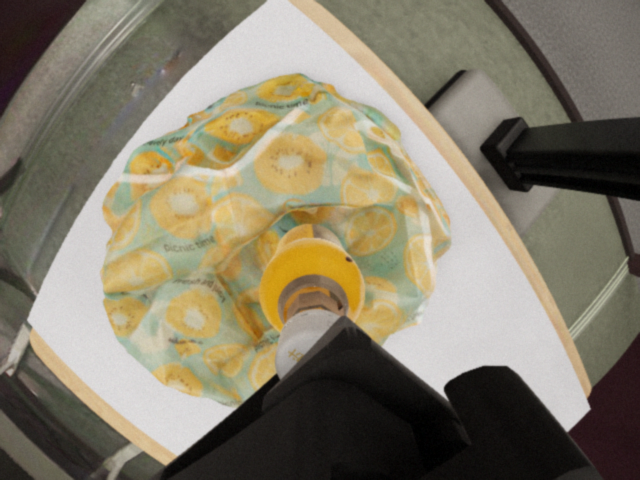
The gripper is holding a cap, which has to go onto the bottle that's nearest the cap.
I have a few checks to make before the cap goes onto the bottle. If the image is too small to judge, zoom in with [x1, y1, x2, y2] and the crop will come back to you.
[230, 300, 340, 410]
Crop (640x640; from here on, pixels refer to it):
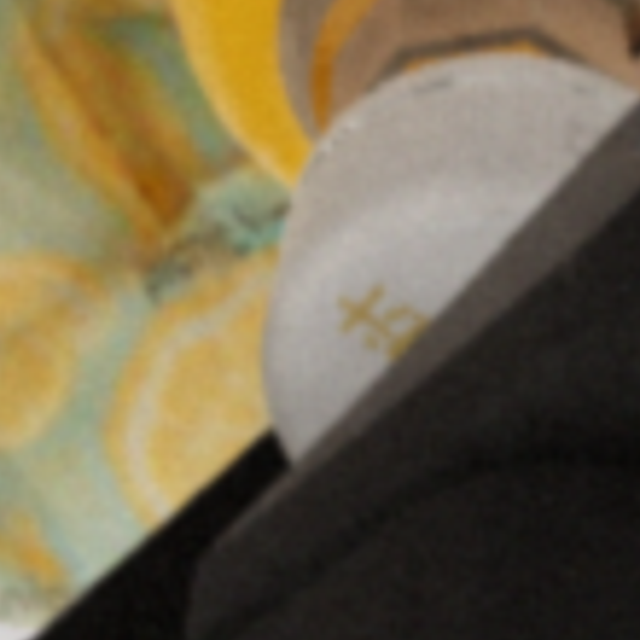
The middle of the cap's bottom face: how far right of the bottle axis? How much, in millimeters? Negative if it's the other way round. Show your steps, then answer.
Leading end at (505, 249), bottle at (493, 175)
Gap along the axis ≈ 10.5 mm
Pushed straight on, it lands at (500, 179)
Its miss has a component of 6.4 px right
Scale that way ≈ 13.13 px/mm
Offset = 6.4 / 13.13 = 0.5 mm
Answer: 0.5
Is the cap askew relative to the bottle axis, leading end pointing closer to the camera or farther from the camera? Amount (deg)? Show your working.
If it were straight, the cap would be seen about 31° from end-on
It's seen about 29° from end-on
Its back end leans 31 - 29 = 2° closer to the camera, so its leading end points farther from the camera
Answer: 2° farther
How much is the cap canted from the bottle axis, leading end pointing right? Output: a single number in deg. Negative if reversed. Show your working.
Leading end at (505, 249)
10 mm back along its center line: (501, 321)
If it were straight, that would be at (511, 325)
The difference has a component of 9.9 px left
At about 15.09 px/mm, that's 9.9 / 15.09 = 0.7 mm
Its back end leans asin(0.7 / 10) = 4° that way, so its leading end points right
Answer: 4
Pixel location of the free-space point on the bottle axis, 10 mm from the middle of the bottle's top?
(498, 242)
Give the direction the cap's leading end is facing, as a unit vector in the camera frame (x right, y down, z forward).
[0.02, -0.18, 0.98]
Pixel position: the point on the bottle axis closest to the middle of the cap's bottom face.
(498, 245)
